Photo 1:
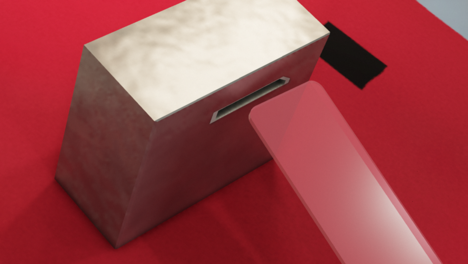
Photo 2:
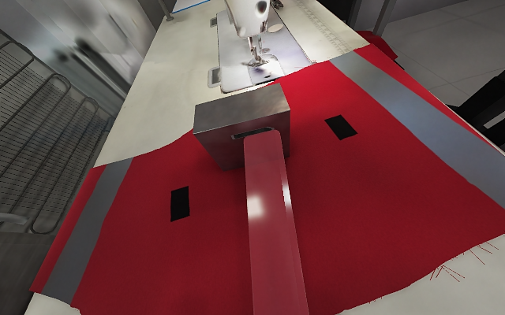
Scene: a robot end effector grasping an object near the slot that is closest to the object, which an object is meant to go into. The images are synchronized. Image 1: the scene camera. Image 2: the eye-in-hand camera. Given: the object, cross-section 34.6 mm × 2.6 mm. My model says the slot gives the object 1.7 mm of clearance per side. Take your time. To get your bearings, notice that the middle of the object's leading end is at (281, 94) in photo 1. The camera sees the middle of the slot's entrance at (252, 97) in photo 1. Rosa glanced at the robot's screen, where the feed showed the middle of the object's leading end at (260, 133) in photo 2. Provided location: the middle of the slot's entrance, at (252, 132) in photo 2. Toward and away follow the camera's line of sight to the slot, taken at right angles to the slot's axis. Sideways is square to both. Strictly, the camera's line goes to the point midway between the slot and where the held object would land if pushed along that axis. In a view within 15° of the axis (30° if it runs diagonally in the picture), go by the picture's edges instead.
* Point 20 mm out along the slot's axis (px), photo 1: (286, 132)
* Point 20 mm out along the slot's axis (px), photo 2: (255, 148)
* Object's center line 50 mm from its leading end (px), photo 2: (266, 186)
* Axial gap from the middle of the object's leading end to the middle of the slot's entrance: 7.2 mm
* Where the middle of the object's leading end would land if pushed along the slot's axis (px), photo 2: (259, 127)
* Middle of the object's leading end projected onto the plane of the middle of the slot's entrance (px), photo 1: (269, 82)
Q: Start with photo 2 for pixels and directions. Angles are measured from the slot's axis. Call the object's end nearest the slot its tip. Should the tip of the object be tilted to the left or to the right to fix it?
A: The tip should be tilted to the left.
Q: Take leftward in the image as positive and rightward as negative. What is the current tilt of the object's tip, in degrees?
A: -5.2°
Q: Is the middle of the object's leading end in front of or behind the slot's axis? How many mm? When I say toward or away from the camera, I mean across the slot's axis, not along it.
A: In front, 4.6 mm
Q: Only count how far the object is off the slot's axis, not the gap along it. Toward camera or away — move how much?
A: 4.6 mm away from the camera.
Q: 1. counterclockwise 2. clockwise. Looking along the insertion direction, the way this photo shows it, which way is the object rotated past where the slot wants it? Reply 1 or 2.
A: 1
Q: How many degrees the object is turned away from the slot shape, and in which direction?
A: 9.1° counterclockwise
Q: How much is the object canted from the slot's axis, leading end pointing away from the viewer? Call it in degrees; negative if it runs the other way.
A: -10.2
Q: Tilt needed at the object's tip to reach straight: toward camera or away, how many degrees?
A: Away, 10.2°
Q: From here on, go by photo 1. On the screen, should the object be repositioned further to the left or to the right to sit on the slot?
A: It should be repositioned further to the left.
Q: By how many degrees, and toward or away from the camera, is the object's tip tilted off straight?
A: 4.0 degrees, toward the camera.
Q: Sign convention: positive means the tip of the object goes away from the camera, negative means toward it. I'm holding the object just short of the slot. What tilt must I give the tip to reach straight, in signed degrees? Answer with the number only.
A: 4.0
